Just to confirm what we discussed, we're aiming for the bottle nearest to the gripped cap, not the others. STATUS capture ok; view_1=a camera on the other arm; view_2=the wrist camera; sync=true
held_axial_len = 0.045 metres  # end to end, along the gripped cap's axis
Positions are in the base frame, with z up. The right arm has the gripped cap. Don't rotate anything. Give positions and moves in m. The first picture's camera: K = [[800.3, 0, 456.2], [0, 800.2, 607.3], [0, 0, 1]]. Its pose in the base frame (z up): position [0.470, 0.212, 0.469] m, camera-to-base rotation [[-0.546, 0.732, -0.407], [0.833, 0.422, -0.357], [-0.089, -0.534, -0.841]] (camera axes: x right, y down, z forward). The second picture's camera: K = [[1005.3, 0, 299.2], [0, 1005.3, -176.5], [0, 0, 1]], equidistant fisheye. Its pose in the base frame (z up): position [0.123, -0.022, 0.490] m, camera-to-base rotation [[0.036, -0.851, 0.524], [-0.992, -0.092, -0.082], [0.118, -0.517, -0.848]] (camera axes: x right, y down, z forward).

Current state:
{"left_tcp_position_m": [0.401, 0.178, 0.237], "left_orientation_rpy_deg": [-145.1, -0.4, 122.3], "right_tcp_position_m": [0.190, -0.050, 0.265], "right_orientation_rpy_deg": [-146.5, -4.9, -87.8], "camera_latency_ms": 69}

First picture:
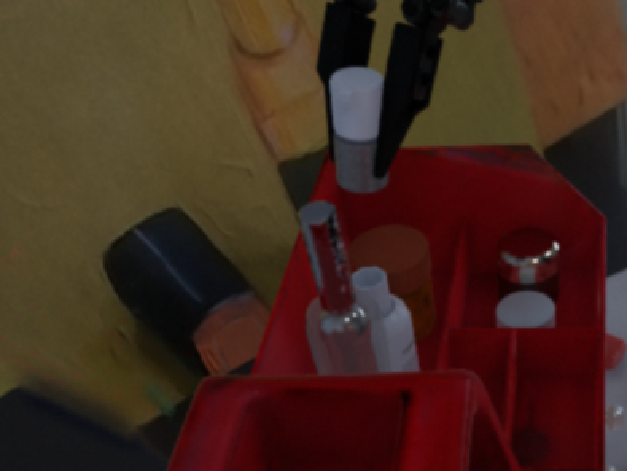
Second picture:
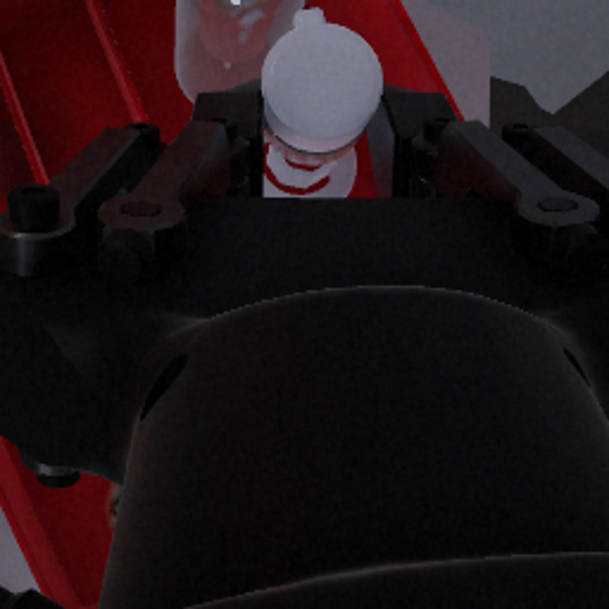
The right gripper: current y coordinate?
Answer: -0.050
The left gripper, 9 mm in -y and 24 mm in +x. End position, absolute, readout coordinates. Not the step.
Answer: [0.425, 0.169, 0.237]
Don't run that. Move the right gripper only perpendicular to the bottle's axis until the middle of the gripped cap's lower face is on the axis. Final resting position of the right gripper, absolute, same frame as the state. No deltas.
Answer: [0.195, -0.055, 0.265]
